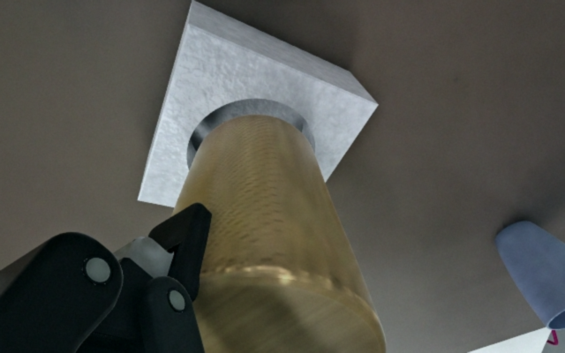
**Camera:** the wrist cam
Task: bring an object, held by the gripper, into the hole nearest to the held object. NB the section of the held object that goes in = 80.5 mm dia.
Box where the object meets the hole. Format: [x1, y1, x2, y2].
[140, 3, 490, 353]
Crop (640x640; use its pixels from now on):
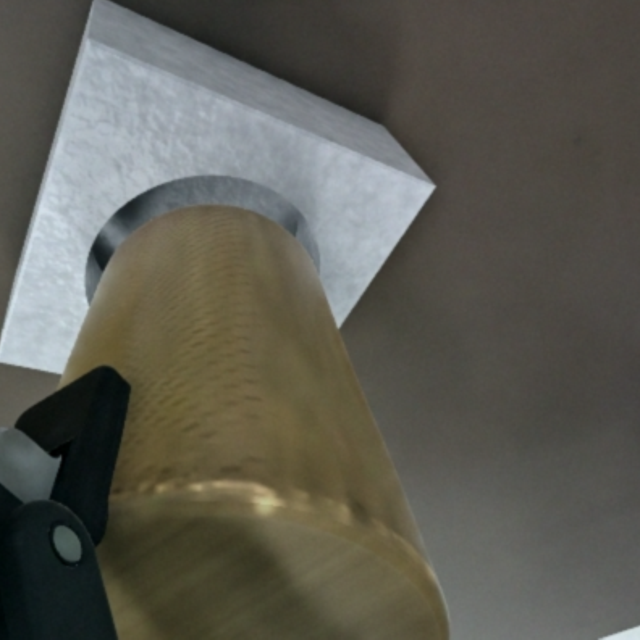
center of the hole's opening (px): (205, 284)
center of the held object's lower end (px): (211, 311)
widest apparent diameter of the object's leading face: 224 px
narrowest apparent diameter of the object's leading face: 198 px
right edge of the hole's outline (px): (321, 263)
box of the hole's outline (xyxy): [84, 175, 319, 369]
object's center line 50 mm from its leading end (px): (211, 392)
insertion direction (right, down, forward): [-0.18, -0.63, 0.76]
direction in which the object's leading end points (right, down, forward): [-0.07, -0.47, 0.88]
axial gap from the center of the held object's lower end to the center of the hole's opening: 10 mm
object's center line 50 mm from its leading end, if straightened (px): (231, 415)
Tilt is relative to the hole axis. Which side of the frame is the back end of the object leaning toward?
Left
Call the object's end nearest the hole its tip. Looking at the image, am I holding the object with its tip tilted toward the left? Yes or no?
No
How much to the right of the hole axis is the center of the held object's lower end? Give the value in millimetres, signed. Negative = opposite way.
0
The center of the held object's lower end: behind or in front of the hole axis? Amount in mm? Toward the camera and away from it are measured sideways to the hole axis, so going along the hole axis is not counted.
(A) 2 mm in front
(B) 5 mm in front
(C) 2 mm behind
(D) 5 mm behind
D
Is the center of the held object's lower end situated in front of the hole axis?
no
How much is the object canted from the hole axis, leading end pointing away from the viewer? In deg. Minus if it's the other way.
12
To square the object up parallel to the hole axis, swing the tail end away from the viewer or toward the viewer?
away
